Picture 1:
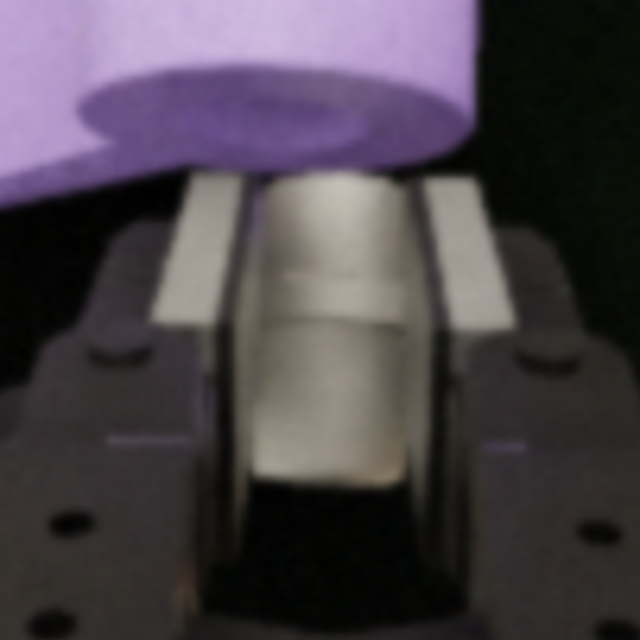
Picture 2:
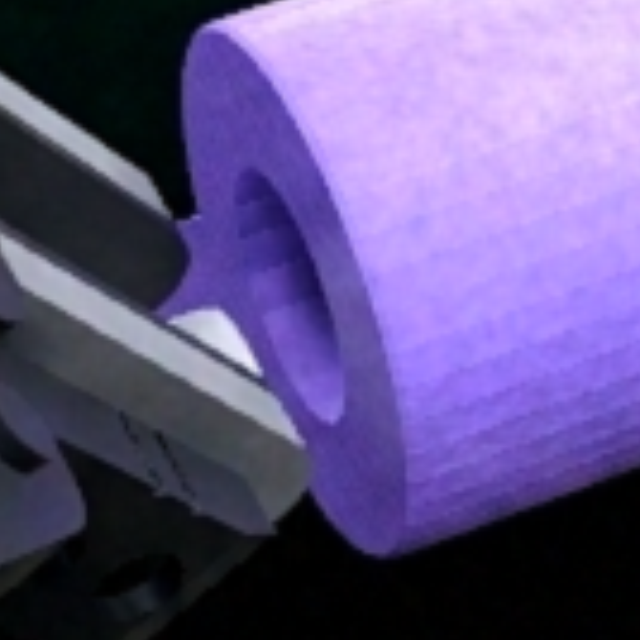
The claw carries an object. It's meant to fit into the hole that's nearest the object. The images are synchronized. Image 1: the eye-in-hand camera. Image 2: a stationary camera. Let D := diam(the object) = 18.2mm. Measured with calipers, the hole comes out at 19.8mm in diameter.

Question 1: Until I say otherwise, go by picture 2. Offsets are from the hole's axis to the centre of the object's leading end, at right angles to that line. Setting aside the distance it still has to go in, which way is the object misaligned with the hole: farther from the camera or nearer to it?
Nearer
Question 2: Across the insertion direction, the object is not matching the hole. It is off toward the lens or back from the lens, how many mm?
Toward the lens, 3 mm.
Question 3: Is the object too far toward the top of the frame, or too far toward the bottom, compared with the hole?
Too far toward the bottom
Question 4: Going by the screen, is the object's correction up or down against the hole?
The correction is up on the screen.
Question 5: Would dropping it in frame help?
No
